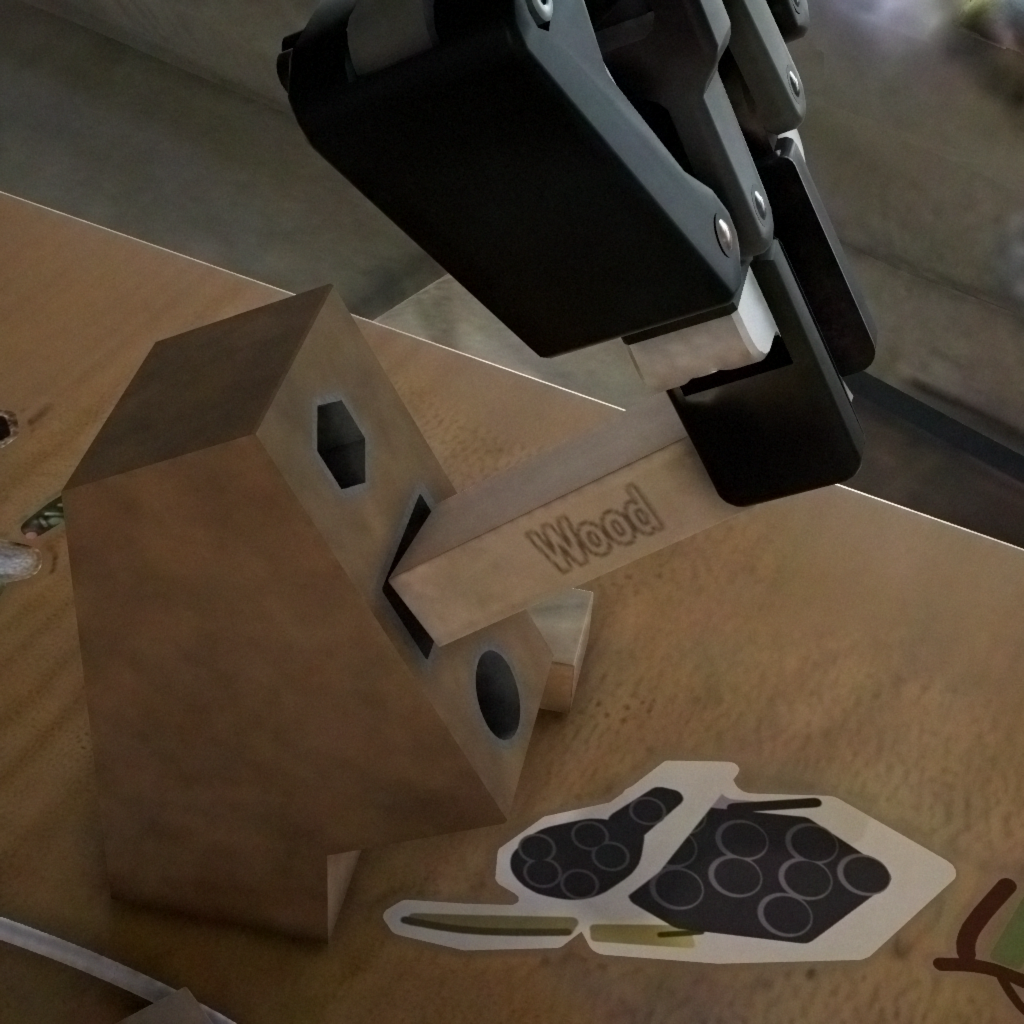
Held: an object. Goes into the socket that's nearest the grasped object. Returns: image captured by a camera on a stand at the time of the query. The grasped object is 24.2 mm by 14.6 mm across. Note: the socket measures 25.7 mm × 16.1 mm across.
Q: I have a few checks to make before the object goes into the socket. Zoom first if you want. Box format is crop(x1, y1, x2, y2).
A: crop(260, 270, 810, 820)
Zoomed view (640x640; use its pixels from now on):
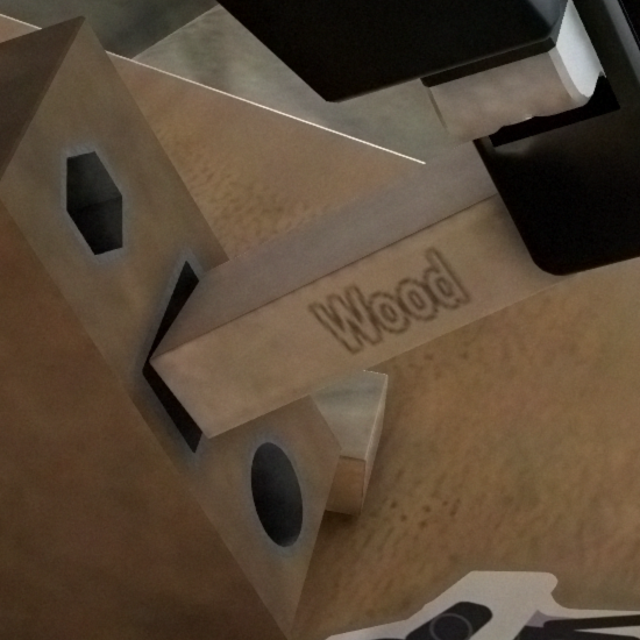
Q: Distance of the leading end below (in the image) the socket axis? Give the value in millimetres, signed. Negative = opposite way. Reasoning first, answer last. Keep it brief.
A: Leading end at (205, 354), socket at (190, 355)
Gap along the axis ≈ 2.7 mm
Pushed straight in, it lands at (189, 358)
Its miss has a component of 2.8 px down in the image
Scale that way ≈ 6.89 px/mm
Offset = 2.8 / 6.89 = 0.4 mm
So: 0.4
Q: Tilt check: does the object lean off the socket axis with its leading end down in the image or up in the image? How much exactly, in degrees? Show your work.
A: Leading end at (205, 354)
50 mm back along its center line: (487, 221)
If it were straight, that would be at (524, 274)
The difference has a component of 59.9 px up in the image
At about 7.48 px/mm, that's 59.9 / 7.48 = 8.0 mm
Its back end leans asin(8.0 / 50) = 9° that way, so its leading end points down in the image
So: Down, 9 degrees
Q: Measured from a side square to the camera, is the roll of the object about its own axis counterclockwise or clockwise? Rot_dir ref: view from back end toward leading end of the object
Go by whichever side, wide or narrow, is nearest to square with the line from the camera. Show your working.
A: Across its leading end, its midline runs from (176, 315) to (234, 392)
Square to the camera, that would run from (184, 308) to (227, 400)
So it's rolled about 21° counterclockwise
So: Counterclockwise
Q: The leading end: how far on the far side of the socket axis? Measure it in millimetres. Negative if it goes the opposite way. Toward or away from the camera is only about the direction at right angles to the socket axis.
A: -0.5
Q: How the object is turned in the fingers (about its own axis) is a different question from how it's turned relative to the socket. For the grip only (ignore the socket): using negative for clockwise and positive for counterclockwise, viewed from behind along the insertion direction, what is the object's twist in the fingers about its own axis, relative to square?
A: -7°
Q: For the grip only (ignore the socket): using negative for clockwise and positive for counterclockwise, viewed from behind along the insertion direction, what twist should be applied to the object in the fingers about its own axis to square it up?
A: 7°
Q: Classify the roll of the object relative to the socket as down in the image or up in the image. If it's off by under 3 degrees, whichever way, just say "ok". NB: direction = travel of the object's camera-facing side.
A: Up
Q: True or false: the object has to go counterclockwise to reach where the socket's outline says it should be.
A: True.
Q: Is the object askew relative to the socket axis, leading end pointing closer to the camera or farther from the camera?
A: Farther
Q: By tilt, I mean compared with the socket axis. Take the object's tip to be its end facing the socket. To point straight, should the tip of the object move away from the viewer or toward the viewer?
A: toward
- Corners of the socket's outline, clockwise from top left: (186, 259), (235, 339), (194, 454), (141, 372)
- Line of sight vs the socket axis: 62 degrees
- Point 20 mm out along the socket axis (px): (311, 325)
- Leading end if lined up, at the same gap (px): (206, 351)
